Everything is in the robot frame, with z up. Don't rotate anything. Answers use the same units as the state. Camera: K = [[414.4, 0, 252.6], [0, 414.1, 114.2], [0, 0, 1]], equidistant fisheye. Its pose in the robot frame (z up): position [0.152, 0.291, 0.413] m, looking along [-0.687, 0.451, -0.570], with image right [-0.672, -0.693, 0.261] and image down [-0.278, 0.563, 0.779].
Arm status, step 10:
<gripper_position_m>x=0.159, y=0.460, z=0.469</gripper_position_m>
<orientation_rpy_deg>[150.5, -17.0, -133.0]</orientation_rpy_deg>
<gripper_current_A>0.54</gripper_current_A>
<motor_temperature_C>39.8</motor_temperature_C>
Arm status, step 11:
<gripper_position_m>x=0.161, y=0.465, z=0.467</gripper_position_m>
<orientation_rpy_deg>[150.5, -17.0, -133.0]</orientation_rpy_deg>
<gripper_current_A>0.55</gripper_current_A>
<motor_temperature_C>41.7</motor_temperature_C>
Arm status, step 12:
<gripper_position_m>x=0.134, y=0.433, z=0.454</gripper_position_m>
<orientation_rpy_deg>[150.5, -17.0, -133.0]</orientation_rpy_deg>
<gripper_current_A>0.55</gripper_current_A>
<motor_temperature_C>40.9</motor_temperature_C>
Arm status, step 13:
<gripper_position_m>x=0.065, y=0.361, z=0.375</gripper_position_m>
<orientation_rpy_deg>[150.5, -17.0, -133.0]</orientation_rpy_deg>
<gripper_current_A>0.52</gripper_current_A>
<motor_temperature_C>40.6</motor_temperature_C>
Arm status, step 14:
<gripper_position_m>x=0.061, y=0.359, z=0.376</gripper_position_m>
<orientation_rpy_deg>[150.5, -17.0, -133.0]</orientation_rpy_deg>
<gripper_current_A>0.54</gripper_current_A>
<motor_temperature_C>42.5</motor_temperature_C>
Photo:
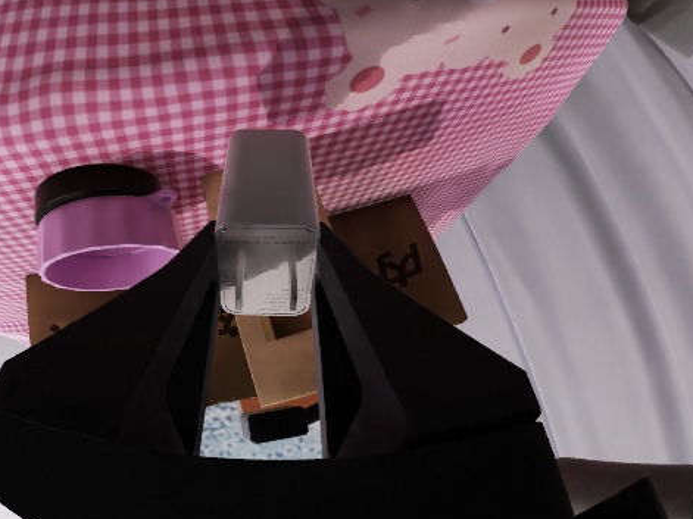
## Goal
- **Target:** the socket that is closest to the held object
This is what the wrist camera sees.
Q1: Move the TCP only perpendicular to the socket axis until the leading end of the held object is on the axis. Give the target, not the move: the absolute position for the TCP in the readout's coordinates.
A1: x=0.060, y=0.358, z=0.377
